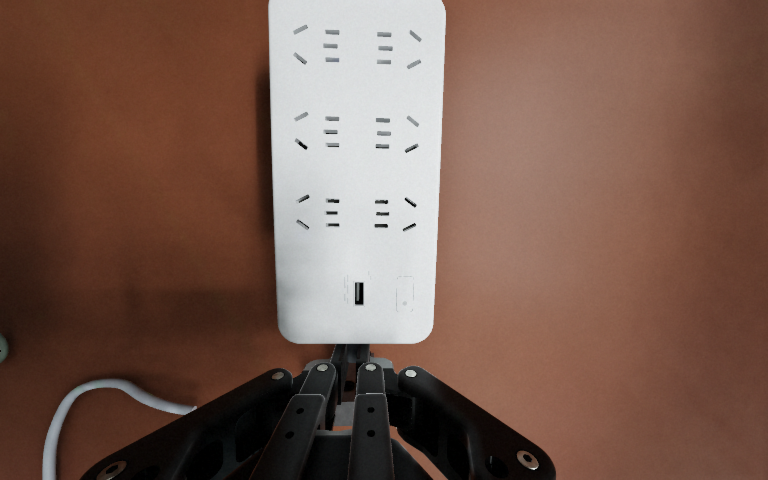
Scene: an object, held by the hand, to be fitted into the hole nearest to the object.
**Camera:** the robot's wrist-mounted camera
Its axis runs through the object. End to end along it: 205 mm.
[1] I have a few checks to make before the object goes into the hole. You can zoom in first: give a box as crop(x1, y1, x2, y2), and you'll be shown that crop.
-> crop(280, 300, 420, 440)
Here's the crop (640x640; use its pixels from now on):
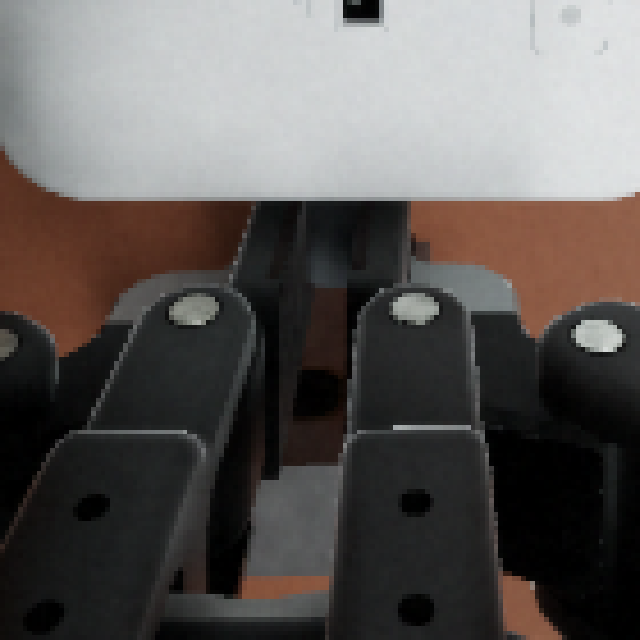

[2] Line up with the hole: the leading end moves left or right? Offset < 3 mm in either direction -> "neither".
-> left

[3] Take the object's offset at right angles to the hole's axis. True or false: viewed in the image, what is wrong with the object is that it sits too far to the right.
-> True

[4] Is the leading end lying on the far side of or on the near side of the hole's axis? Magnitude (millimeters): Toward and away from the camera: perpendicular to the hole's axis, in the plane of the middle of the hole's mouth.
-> 4.6 mm to the near side

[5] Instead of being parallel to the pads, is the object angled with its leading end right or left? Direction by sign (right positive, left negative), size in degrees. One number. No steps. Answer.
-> 0
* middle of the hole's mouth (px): (303, 393)
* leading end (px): (337, 271)
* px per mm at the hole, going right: 7.0
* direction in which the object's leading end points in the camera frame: [-0.02, 0.99, 0.11]
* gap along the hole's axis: 21.3 mm
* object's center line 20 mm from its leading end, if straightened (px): (340, 133)
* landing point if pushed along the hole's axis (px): (334, 414)
